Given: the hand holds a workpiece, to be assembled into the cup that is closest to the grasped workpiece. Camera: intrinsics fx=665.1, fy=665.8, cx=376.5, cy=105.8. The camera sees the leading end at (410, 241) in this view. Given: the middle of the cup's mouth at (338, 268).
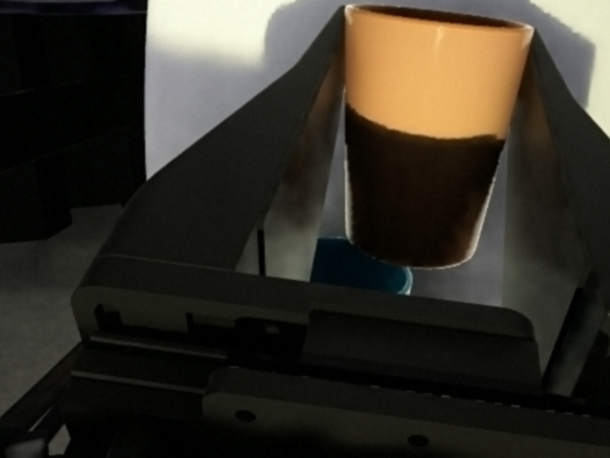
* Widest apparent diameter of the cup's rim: 138 px
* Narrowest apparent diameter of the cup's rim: 63 px
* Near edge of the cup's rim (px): (330, 302)
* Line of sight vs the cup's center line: 64°
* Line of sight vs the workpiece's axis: 67°
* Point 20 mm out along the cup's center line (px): (346, 199)
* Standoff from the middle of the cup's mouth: 21 mm
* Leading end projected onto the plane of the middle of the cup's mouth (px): (398, 322)
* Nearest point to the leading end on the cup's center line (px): (347, 196)
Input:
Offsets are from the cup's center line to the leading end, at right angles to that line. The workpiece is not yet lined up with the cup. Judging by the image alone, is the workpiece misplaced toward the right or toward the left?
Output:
Toward the right
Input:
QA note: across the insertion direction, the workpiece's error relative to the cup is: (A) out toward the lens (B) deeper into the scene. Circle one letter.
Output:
A
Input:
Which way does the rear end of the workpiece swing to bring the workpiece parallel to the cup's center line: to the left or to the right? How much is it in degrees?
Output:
Right, 1°
